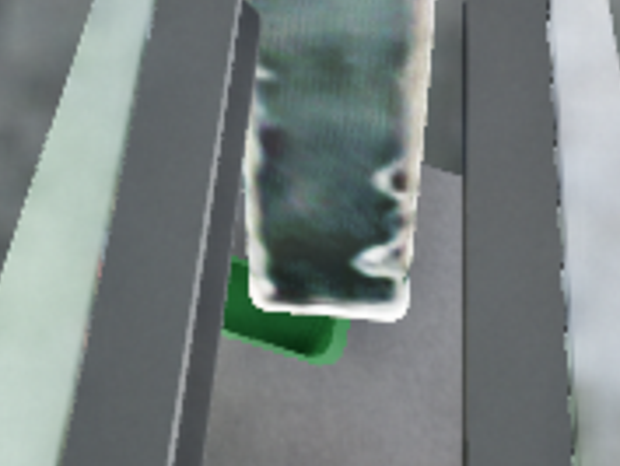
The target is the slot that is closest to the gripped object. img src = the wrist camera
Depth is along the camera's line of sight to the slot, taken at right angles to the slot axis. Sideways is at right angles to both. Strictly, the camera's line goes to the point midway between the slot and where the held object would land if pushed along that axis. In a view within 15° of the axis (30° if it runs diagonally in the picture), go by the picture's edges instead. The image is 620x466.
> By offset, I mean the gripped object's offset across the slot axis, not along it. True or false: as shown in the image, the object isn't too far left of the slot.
True
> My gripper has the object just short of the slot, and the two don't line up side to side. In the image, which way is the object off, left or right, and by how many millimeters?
Right, 9 mm
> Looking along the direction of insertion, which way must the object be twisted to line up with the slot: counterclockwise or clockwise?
clockwise
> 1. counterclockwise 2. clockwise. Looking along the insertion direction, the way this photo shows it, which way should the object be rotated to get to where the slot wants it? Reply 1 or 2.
2
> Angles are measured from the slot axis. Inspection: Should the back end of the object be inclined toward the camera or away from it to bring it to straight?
The back end should be inclined 6° away from the camera.
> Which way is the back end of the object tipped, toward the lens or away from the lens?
Toward the lens
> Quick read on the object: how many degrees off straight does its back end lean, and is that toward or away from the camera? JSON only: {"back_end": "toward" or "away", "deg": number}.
{"back_end": "toward", "deg": 6}
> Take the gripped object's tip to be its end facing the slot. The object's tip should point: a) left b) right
a
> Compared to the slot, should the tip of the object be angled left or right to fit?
Left.
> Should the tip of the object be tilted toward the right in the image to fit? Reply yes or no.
no
